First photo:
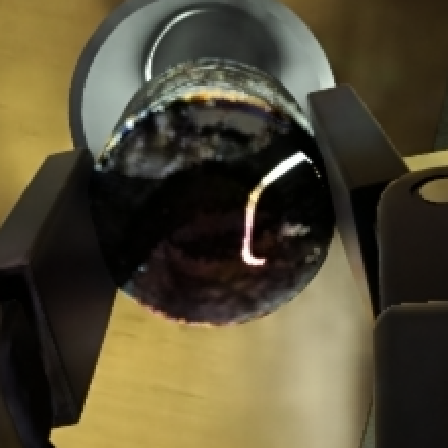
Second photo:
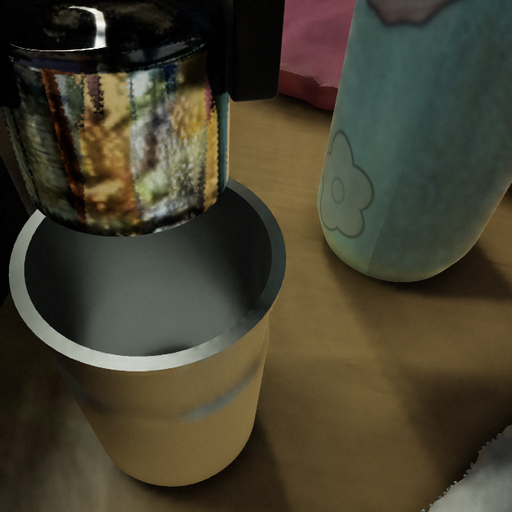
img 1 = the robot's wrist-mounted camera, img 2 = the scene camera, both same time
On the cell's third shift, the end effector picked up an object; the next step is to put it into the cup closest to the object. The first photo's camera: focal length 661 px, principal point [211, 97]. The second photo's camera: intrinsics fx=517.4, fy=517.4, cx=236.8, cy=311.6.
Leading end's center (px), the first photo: [213, 153]
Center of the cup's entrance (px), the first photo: [202, 113]
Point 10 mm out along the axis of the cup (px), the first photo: [201, 122]
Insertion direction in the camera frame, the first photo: [0.02, -0.15, 0.99]
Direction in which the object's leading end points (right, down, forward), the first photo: [0.00, -0.25, 0.97]
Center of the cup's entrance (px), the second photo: [150, 252]
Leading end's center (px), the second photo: [130, 173]
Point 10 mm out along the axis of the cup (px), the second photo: [144, 218]
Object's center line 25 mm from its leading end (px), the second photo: [107, 35]
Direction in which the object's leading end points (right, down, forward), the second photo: [-0.01, 0.65, 0.76]
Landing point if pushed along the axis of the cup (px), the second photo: [141, 235]
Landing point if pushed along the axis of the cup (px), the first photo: [214, 135]
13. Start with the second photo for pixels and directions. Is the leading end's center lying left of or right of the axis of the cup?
Left
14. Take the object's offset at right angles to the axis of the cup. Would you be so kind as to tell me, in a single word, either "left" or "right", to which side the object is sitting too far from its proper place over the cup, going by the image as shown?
left
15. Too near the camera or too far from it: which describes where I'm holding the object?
Too far from it.
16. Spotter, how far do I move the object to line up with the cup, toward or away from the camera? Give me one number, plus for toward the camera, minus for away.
+5.3 mm
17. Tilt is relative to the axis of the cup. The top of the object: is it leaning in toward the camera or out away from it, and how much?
Out away from the camera, 6 degrees
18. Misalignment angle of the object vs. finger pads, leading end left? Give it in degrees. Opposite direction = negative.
-1
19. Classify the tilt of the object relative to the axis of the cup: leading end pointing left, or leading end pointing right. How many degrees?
Left, 1 deg
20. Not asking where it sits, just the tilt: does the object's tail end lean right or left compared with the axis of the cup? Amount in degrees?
Right, 1 deg
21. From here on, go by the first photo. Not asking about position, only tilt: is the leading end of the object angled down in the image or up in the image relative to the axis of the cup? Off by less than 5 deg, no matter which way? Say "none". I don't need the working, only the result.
Up
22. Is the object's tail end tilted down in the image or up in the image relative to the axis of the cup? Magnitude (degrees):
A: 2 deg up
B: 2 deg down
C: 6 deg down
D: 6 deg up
C
